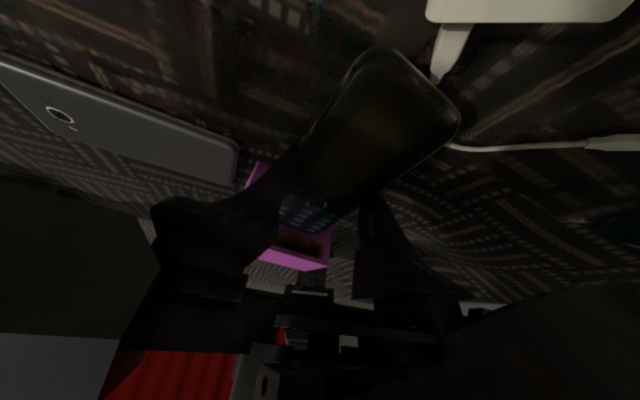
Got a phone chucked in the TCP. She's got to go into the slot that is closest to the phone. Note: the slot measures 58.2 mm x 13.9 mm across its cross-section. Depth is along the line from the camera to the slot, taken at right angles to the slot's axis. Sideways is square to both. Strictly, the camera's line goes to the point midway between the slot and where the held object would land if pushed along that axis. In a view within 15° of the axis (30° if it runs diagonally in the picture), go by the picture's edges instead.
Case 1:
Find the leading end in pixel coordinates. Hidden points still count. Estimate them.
(290, 222)
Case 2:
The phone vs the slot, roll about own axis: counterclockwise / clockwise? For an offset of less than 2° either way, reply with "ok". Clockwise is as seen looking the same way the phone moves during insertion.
ok
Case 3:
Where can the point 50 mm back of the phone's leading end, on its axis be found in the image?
(318, 193)
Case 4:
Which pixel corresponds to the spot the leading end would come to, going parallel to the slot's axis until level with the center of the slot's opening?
(288, 223)
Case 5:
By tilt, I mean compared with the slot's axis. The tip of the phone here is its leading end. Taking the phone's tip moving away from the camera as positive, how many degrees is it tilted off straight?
-5°
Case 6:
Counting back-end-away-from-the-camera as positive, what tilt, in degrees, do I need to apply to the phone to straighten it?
-5 degrees
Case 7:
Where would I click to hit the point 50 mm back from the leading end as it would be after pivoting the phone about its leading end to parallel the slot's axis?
(319, 201)
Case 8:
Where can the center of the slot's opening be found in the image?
(292, 242)
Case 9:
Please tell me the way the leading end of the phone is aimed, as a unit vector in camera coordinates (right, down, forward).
[-0.52, 0.50, 0.69]
